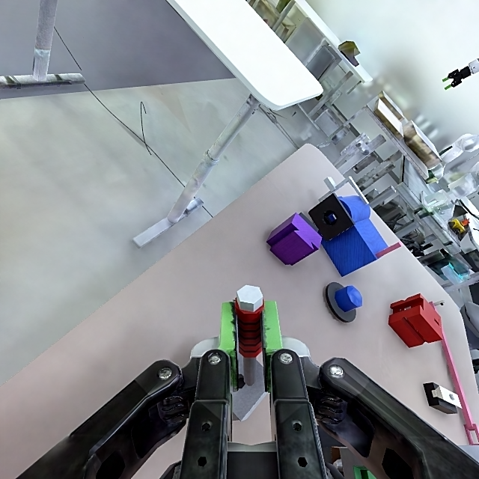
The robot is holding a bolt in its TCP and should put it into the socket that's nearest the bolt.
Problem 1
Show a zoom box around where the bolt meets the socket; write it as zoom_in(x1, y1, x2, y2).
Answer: zoom_in(200, 330, 300, 430)
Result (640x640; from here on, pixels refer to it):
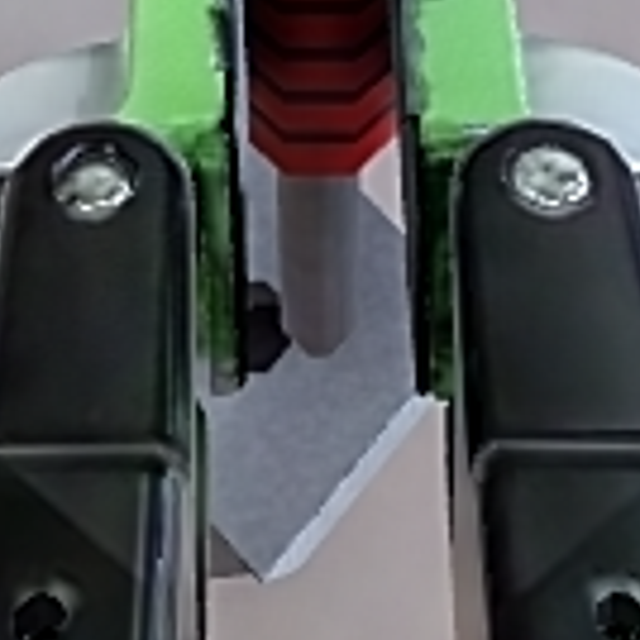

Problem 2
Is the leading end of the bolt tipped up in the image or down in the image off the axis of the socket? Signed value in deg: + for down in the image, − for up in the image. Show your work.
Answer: Leading end at (318, 336)
50 mm back along its center line: (318, 43)
If it were straight, that would be at (279, 287)
The difference has a component of 251.1 px up in the image
At about 12.38 px/mm, that's 251.1 / 12.38 = 20.3 mm
Its tail end leans asin(20.3 / 50) = 24° that way, so its leading end points down in the image
Answer: 24

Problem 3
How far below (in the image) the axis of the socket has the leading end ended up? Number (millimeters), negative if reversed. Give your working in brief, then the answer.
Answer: Leading end at (318, 336), socket at (248, 326)
Gap along the axis ≈ 7.7 mm
Pushed straight in, it lands at (323, 341)
Its miss has a component of 15.9 px down in the image
Scale that way ≈ 10.15 px/mm
Offset = 15.9 / 10.15 = 1.6 mm
Answer: 1.6
